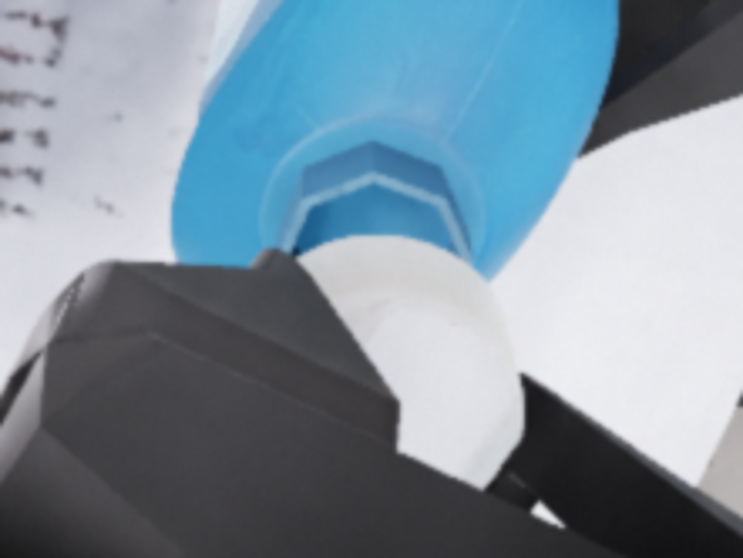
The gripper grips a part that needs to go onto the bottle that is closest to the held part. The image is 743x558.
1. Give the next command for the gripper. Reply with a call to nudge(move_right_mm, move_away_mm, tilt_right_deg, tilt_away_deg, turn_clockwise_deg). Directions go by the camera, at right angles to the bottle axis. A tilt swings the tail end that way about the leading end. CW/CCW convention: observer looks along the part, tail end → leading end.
nudge(0.2, 0.5, 1, 0, 0)

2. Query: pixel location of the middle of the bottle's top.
[375, 263]

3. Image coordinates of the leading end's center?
[377, 353]

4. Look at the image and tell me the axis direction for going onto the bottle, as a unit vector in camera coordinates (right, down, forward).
[-0.10, -0.51, 0.85]

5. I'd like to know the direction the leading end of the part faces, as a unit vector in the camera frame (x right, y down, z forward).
[-0.09, -0.50, 0.86]

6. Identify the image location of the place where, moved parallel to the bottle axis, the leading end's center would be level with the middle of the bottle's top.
[373, 260]

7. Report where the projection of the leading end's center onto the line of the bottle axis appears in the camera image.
[379, 357]
